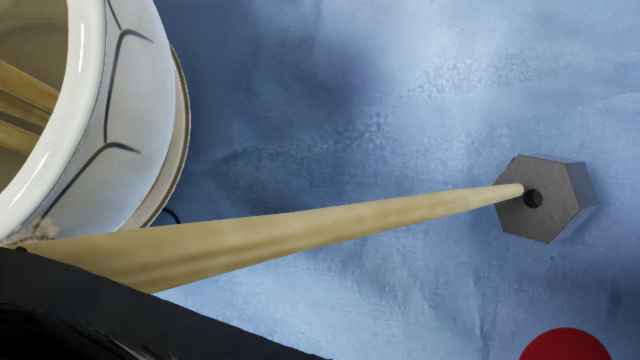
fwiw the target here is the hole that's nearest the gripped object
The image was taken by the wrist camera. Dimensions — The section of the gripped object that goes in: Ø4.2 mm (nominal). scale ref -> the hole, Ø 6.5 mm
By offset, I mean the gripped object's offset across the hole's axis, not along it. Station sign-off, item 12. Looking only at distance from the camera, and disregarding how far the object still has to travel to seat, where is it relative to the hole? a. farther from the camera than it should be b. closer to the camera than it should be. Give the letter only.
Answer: b
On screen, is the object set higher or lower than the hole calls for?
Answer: higher
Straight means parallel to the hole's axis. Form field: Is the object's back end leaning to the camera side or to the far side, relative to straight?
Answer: The back end leans 2° to the camera side.
